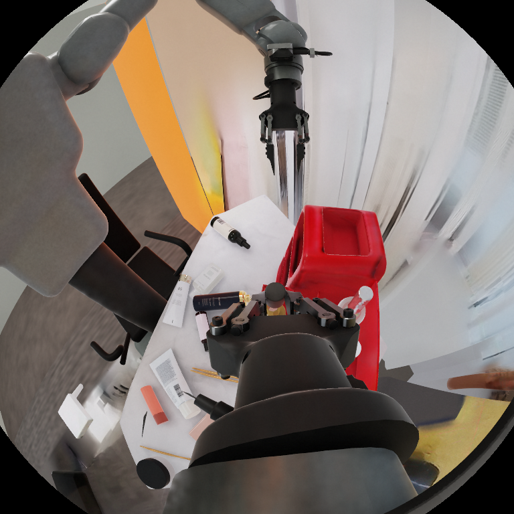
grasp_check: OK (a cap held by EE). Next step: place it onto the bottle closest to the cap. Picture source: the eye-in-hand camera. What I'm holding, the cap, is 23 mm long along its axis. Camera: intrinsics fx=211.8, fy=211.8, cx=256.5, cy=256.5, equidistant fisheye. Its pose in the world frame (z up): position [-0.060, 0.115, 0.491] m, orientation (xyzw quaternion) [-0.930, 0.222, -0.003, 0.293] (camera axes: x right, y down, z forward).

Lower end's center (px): (274, 299)
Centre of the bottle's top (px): (272, 306)
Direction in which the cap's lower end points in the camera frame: [0.05, 0.53, 0.84]

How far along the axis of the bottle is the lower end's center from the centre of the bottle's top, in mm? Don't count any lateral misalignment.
Can't tell exactly at this size: roughly 26 to 54 mm. A closer look would settle it.
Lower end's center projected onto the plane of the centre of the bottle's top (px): (276, 309)

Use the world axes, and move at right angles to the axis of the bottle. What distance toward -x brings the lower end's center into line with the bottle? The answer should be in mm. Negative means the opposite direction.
2

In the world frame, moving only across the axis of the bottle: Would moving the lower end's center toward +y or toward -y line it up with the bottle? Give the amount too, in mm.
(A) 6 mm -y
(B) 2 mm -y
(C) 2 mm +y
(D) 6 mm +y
D

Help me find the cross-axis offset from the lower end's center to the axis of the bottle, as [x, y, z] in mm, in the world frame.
[-1.9, 6.3, 0.0]

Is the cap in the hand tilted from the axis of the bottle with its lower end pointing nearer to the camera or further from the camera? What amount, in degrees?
2 degrees further

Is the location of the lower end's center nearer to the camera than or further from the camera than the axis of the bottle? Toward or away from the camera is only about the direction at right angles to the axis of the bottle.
Nearer

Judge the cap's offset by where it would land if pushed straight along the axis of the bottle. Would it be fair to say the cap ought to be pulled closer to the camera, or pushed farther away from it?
pushed

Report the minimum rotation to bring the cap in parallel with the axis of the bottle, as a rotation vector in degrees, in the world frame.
[-3, -3, 0]
